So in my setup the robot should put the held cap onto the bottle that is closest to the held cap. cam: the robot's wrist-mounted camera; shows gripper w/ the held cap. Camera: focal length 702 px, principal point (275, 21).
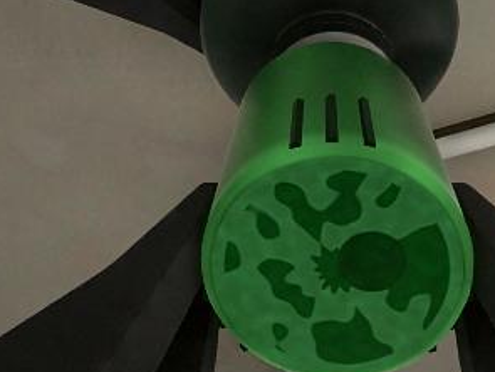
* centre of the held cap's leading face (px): (330, 130)
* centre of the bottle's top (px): (332, 91)
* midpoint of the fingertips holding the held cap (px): (333, 213)
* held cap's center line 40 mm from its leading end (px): (335, 249)
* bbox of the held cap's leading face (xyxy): [237, 41, 425, 212]
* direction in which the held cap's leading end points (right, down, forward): [0.06, -0.27, 0.96]
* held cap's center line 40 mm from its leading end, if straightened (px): (340, 288)
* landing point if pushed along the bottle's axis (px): (329, 114)
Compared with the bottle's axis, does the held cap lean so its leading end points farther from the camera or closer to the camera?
farther
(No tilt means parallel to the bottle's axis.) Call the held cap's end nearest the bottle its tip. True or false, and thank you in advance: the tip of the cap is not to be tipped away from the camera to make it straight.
True
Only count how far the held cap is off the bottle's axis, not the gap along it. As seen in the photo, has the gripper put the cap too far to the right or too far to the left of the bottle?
It has put it too far to the left.
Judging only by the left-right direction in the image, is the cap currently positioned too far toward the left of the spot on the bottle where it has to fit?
Yes
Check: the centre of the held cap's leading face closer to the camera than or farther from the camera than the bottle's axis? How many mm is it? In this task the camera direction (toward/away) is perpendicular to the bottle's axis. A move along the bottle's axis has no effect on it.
farther, 5.5 mm
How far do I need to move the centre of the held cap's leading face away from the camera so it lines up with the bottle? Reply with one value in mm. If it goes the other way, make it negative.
-5.5
